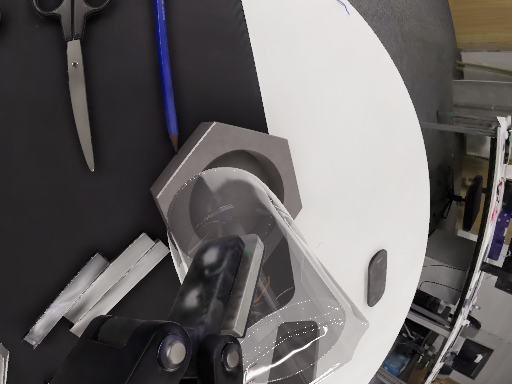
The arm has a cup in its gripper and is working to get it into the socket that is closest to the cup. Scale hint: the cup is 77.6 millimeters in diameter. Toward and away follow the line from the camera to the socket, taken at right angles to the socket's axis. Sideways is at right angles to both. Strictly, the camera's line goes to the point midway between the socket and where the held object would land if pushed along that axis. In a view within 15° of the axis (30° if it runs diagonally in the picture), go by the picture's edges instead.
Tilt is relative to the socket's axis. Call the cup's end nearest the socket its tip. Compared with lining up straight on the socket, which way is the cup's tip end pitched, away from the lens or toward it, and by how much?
Away from the lens, 6°
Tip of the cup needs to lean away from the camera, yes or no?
No
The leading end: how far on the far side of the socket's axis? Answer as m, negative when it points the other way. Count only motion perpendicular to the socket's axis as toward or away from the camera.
-0.0122
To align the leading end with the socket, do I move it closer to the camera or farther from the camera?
Farther
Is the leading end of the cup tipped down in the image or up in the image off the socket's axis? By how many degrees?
Up, 13°
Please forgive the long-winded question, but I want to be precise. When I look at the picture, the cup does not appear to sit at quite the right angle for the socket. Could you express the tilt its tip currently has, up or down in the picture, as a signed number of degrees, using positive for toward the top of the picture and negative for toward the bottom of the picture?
+13°
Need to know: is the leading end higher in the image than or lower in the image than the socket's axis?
Lower
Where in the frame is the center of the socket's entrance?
x=241, y=203
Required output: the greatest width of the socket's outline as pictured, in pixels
108 px
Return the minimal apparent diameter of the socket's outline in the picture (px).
91 px
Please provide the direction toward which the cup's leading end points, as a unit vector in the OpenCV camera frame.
[-0.33, -0.35, 0.88]
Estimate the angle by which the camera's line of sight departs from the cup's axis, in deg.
29°
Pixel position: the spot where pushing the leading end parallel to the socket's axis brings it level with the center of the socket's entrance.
x=216, y=216
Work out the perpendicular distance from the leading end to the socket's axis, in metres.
0.0214 m
